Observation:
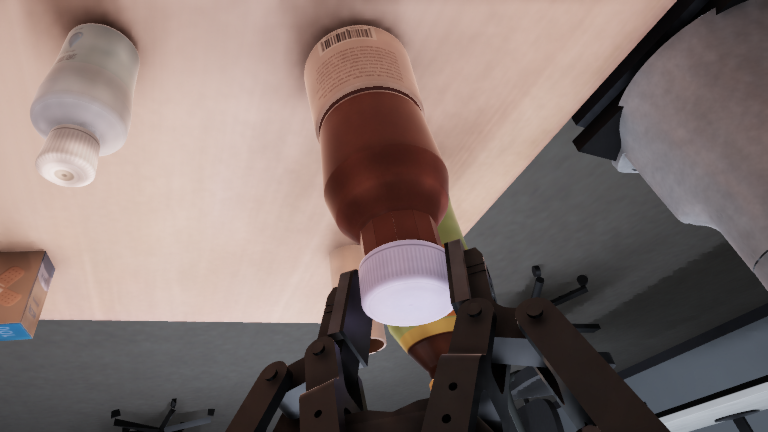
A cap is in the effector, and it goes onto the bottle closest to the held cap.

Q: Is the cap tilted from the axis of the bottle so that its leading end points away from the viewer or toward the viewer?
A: away
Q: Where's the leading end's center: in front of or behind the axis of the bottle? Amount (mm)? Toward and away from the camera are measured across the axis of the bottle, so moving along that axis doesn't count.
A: 0 mm
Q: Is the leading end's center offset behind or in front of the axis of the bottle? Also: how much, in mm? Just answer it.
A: 0 mm
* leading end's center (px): [405, 266]
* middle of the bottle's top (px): [404, 261]
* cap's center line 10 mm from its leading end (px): [407, 286]
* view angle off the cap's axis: 56 degrees
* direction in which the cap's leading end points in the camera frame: [-0.06, -0.75, 0.65]
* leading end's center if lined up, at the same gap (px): [405, 266]
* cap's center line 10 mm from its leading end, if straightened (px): [410, 287]
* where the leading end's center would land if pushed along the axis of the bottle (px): [404, 262]
